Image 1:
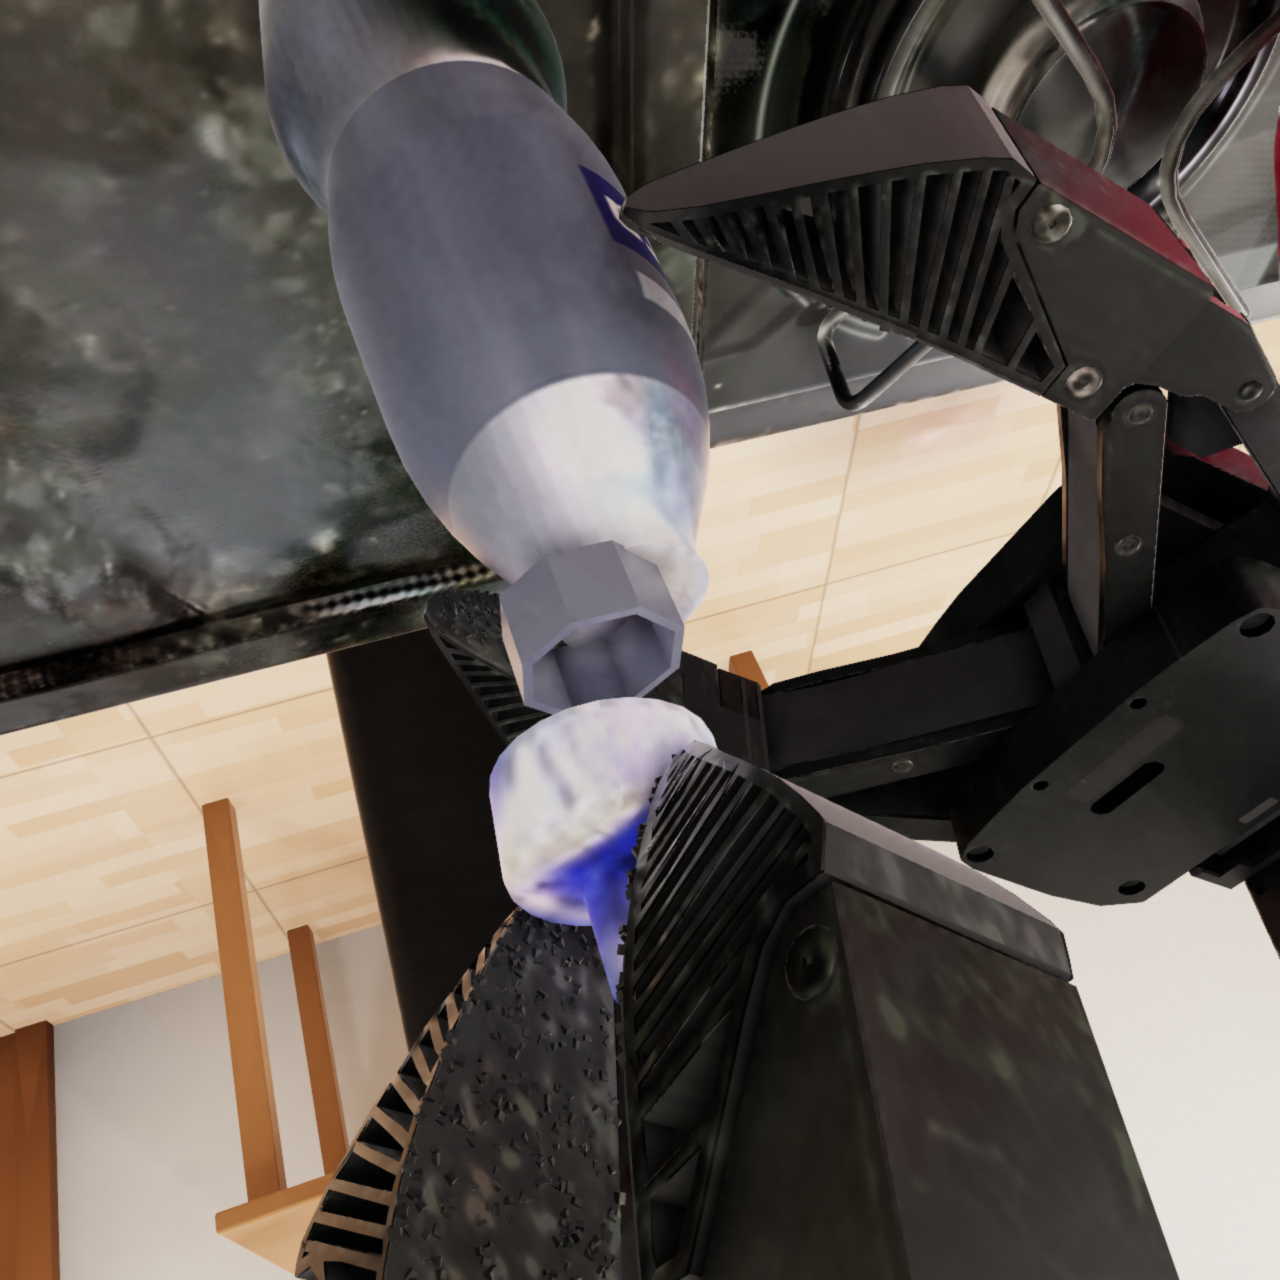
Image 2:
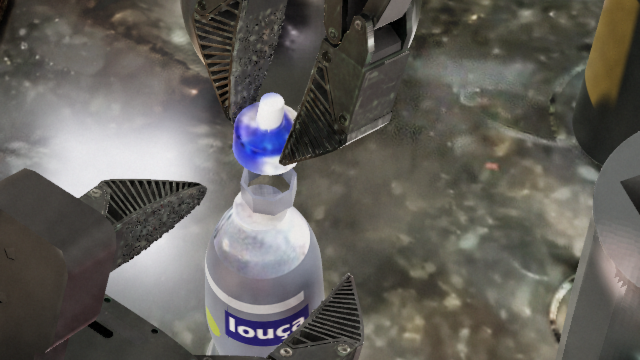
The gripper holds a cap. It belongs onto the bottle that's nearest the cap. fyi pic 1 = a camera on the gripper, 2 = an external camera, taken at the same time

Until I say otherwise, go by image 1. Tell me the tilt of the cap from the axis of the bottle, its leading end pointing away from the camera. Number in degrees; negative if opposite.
+5
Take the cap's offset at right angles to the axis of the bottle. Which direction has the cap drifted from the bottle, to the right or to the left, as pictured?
It has drifted to the left.
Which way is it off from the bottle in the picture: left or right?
Left
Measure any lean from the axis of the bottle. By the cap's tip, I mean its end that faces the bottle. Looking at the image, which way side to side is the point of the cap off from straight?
Right
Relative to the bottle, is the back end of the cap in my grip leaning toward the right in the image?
No
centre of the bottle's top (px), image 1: (604, 666)
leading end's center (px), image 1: (602, 768)
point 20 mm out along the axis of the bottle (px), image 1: (651, 787)
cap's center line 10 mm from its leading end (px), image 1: (618, 832)
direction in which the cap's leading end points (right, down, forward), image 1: [-0.22, -0.74, 0.64]
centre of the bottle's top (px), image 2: (268, 178)
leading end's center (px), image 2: (267, 149)
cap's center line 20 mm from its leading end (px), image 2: (270, 118)
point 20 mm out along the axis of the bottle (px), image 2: (267, 151)
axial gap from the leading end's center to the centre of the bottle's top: 14.8 mm
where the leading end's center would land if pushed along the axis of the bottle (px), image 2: (268, 168)
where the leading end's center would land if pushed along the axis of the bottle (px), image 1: (570, 679)
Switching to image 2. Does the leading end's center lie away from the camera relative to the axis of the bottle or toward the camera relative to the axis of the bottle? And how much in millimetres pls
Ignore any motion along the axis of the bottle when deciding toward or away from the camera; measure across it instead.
away, 5.0 mm
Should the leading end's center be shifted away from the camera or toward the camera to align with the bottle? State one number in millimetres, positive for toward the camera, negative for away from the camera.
+5.0
